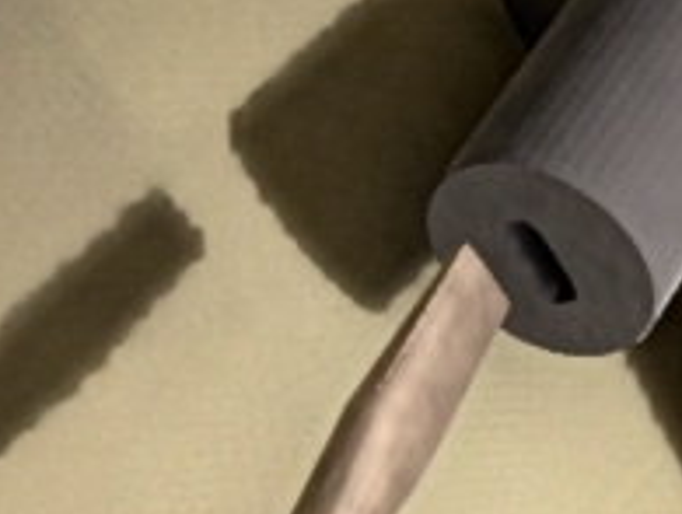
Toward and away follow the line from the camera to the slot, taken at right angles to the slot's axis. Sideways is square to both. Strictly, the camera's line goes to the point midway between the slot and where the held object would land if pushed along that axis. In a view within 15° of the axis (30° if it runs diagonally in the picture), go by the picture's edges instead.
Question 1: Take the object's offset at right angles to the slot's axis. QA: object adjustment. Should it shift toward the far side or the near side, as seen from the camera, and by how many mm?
Far side, 6.9 mm
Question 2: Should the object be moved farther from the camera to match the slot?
Yes
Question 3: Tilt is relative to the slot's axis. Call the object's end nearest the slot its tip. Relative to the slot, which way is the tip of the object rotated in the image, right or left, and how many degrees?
Left, 3 degrees
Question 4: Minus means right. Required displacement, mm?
-3.1 mm
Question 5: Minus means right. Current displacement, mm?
3.1 mm
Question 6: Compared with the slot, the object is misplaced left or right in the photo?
Left
